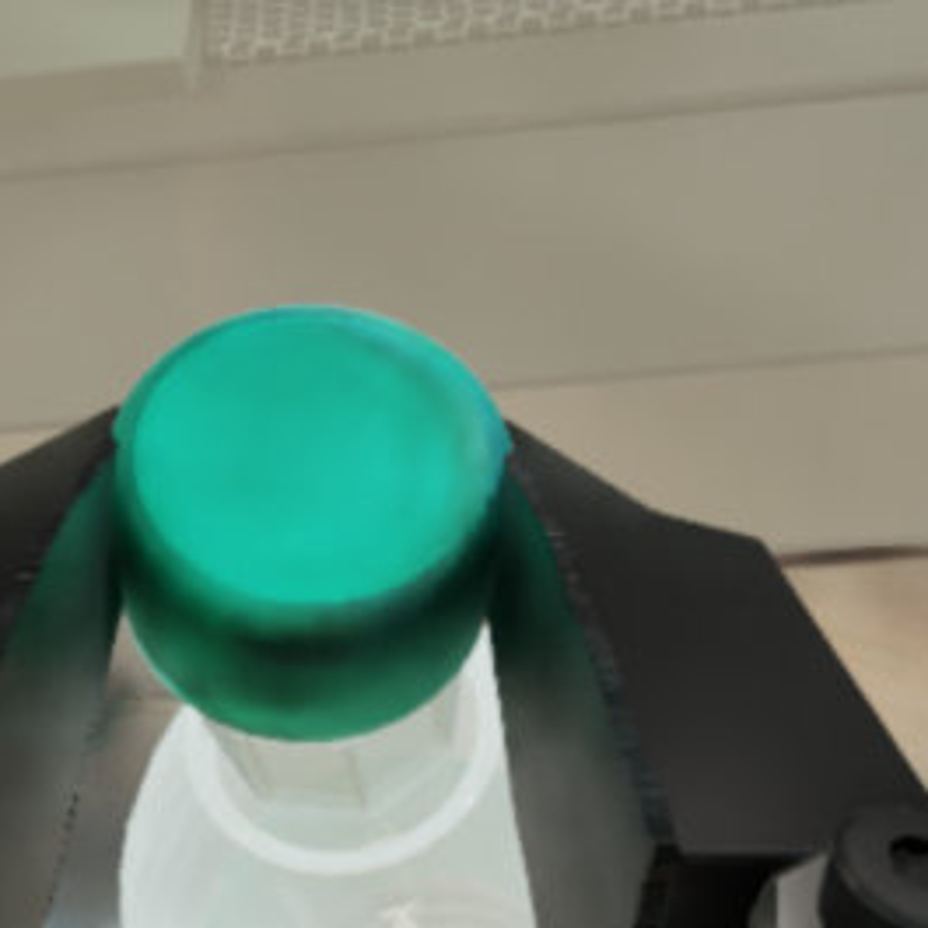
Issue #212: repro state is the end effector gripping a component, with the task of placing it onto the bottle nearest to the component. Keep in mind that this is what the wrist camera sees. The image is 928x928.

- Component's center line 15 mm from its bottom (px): x=312, y=467
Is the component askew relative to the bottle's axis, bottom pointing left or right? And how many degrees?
Left, 8 degrees
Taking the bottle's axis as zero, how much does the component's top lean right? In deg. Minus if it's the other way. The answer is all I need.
8
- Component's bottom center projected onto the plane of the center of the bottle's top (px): x=321, y=620
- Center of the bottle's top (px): x=317, y=622
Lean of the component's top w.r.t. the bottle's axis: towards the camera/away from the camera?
Towards
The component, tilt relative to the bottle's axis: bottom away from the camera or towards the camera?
Away
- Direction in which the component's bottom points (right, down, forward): [-0.07, 0.60, 0.79]
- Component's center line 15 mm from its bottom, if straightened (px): x=278, y=453
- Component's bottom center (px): x=308, y=569
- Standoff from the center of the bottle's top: 8 mm
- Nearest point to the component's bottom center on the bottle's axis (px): x=304, y=571
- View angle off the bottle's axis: 34 degrees
